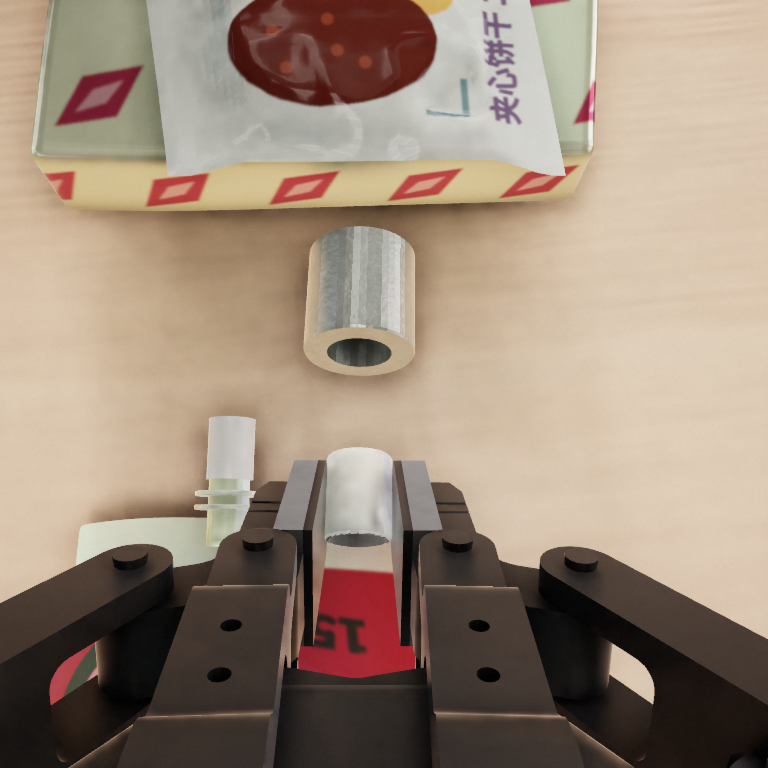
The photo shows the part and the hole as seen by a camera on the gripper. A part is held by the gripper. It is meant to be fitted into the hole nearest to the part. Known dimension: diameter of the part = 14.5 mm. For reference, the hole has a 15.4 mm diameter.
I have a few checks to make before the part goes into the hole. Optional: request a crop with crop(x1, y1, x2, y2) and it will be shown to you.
crop(230, 280, 570, 620)
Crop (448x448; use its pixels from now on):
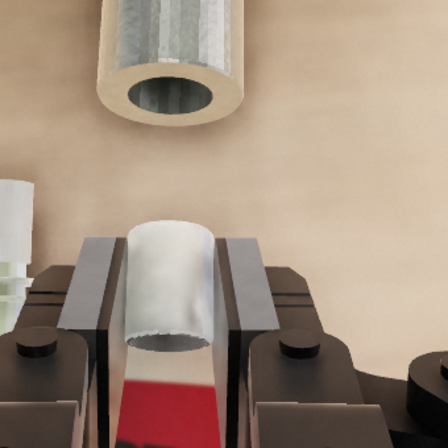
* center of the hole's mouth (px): (170, 96)
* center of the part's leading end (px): (170, 233)
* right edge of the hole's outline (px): (213, 97)
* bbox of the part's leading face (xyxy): [127, 218, 213, 246]
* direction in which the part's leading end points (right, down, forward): [0.01, -0.91, 0.42]
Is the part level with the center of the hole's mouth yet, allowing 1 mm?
no
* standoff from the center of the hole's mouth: 27 mm
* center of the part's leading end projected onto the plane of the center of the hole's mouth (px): (175, 91)
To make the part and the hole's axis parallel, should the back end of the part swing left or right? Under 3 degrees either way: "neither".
neither
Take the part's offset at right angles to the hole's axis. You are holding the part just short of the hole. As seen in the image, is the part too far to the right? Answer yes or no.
Yes
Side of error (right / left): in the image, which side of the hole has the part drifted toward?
Right
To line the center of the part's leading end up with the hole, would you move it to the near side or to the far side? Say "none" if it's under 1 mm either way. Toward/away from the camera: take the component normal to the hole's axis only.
far side
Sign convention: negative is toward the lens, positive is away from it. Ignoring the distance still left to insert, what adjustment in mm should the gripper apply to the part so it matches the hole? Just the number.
2
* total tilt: 1 degree
